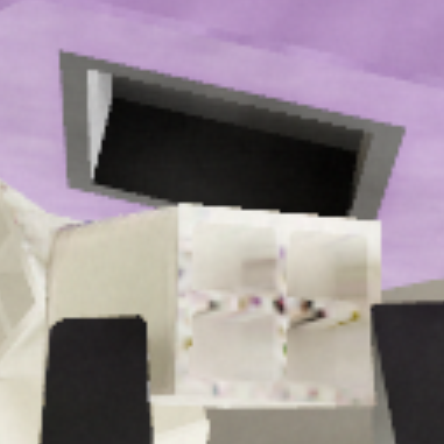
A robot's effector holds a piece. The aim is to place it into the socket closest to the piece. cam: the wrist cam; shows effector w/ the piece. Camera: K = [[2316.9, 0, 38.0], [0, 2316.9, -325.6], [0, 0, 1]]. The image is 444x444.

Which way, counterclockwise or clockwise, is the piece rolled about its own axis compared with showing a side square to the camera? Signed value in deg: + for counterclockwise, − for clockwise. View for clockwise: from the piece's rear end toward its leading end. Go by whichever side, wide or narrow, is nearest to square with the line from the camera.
-28

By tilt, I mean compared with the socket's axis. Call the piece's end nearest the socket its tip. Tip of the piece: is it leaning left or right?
Left.

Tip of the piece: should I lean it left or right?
Right.

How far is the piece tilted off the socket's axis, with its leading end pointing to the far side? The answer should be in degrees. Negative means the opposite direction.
-11

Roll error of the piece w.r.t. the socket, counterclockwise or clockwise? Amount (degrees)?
27° clockwise

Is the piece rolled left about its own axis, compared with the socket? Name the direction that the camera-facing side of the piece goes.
no
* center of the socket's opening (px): (221, 160)
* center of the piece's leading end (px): (208, 224)
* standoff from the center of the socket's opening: 5.6 mm
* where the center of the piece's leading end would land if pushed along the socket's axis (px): (222, 158)
